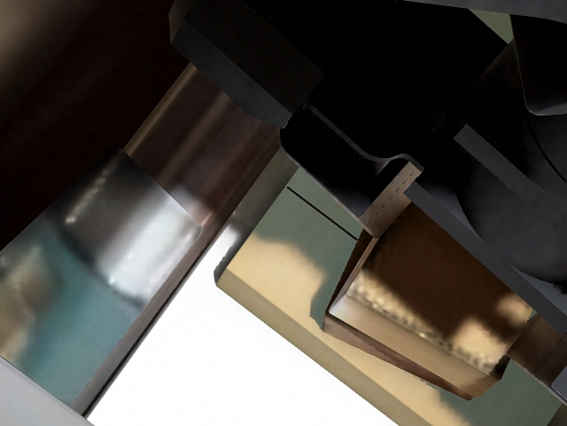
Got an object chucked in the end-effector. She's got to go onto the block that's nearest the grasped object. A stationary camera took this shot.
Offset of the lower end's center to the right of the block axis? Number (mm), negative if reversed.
0.8
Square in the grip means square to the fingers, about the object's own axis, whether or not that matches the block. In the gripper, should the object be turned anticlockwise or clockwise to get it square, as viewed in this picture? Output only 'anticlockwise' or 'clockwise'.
clockwise
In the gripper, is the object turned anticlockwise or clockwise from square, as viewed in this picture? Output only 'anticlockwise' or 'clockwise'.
anticlockwise
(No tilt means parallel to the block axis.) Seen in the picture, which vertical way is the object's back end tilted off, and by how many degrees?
Up, 2°
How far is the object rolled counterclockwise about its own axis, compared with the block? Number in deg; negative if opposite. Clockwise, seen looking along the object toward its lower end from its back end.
-6
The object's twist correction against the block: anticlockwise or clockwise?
The twist correction is anticlockwise.
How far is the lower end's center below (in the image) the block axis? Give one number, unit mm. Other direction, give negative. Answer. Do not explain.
3.9
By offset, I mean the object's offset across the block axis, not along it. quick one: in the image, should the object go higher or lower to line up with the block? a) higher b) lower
a
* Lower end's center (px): x=440, y=285
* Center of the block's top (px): x=434, y=273
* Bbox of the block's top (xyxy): [323, 163, 542, 387]
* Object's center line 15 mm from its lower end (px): x=454, y=271
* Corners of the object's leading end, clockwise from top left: x=409, y=174, x=553, y=263, x=475, y=404, x=326, y=313
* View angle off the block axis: 17°
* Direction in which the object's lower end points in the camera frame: [-0.17, 0.27, 0.95]
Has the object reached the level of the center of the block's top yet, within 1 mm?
No
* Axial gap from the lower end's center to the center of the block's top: 3.9 mm
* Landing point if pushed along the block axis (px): x=437, y=288
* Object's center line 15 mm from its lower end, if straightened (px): x=452, y=273
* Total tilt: 2°
